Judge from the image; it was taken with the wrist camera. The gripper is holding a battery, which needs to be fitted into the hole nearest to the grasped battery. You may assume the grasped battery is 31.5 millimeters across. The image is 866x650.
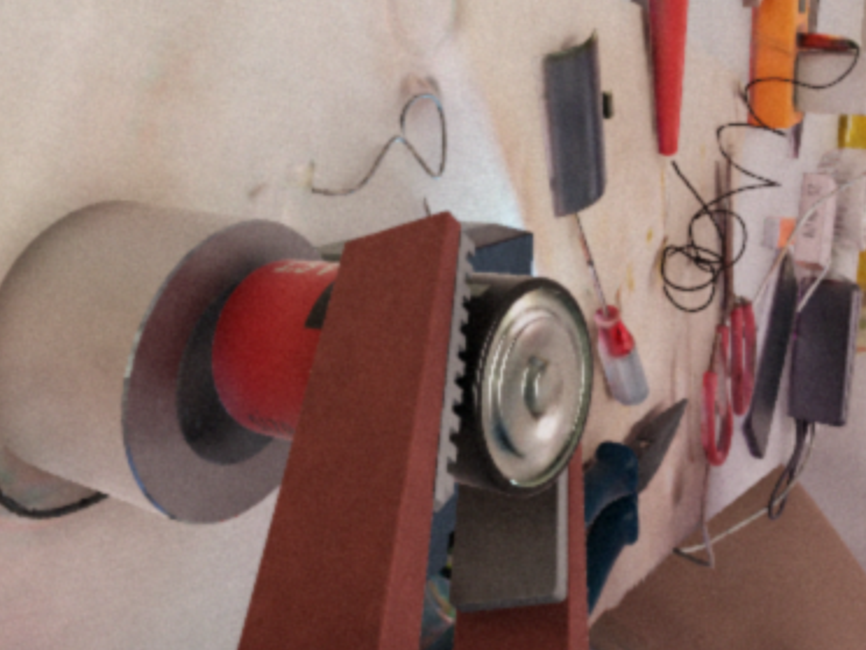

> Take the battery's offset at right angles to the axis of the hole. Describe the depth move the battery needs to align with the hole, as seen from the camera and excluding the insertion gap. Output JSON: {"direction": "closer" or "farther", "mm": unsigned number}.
{"direction": "closer", "mm": 1.6}

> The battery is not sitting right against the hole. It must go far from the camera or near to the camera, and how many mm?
Near to the camera, by 1.6 mm.

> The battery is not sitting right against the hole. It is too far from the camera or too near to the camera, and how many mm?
Too far from the camera, by 1.6 mm.

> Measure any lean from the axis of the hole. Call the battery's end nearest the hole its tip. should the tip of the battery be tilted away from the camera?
no

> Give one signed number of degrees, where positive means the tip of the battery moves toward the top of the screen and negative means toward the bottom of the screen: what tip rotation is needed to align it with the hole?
2

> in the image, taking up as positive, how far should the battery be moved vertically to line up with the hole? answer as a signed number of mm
-5.6 mm
